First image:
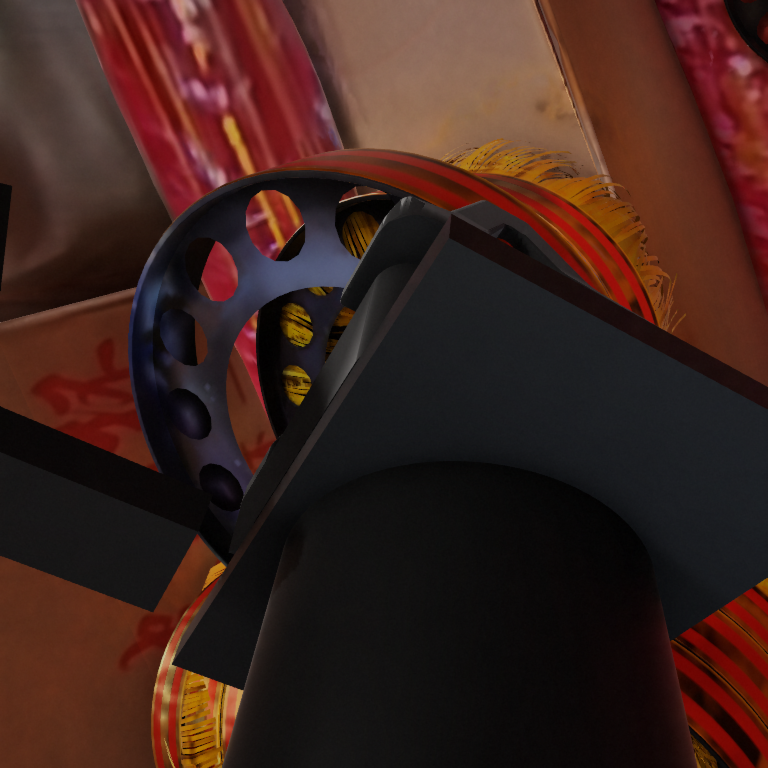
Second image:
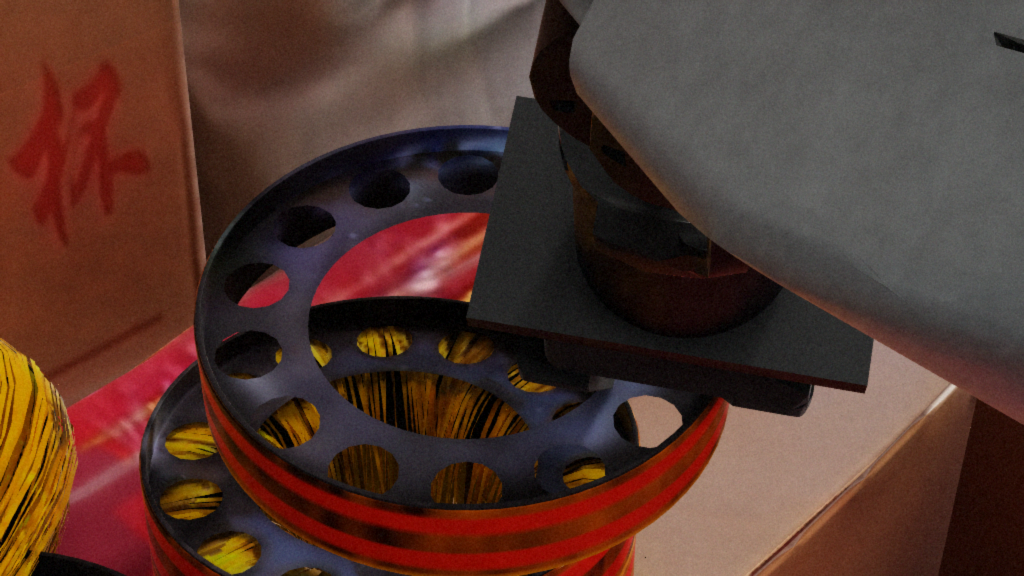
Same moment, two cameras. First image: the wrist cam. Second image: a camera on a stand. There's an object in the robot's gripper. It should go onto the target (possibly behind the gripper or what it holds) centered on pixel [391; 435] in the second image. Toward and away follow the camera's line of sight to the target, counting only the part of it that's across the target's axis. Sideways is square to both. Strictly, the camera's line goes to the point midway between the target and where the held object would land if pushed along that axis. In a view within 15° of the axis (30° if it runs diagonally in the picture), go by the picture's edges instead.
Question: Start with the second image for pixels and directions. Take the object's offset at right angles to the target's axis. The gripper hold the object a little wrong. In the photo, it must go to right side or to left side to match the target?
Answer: Left side
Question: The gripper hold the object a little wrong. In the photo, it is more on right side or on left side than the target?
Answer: Right side
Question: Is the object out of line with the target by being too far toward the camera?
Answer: Yes
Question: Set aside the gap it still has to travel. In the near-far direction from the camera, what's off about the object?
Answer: It's too near the camera.
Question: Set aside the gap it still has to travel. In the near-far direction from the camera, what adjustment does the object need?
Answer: Move it farther from the camera.
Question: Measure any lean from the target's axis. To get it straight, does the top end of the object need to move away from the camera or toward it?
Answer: Away
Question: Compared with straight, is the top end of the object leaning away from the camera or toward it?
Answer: Toward
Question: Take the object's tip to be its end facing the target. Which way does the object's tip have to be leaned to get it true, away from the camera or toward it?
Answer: Toward
